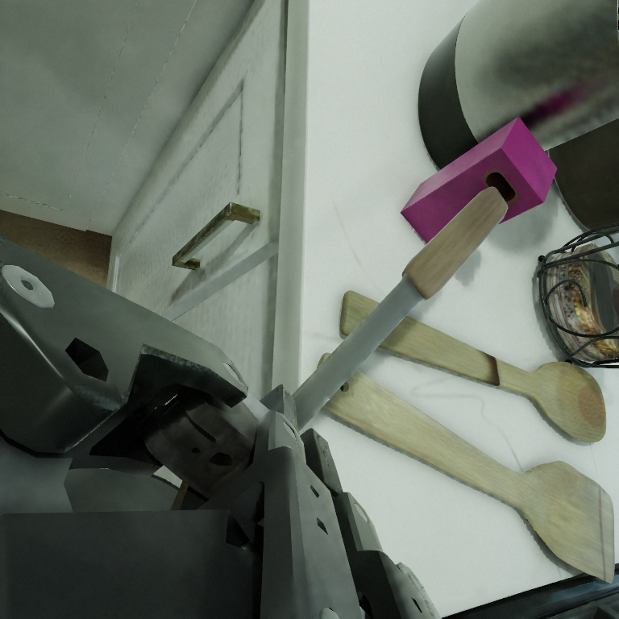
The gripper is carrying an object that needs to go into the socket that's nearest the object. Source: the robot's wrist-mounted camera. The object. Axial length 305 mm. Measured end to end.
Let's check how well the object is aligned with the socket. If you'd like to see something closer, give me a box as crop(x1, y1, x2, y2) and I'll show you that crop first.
crop(410, 140, 560, 290)
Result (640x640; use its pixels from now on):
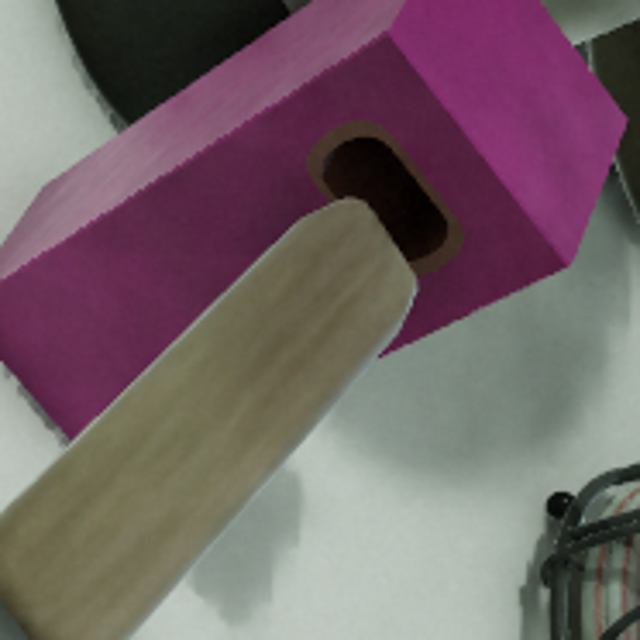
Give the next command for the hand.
Swing the object's tail end 9 degrees right and 4 degrees away from the camera, pivoting on its leading end. Shift the object 1.6 mm left and 2.7 mm away from the camera. Then slide it straight in.
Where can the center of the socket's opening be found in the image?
(384, 200)
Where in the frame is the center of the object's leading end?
(373, 248)
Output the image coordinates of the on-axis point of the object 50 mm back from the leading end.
(207, 422)
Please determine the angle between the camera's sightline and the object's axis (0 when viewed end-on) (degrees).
31 degrees
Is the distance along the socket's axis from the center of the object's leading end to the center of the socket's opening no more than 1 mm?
no
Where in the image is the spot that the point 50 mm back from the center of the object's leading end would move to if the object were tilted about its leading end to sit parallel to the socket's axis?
(261, 472)
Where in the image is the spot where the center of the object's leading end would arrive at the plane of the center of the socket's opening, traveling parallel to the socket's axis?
(403, 188)
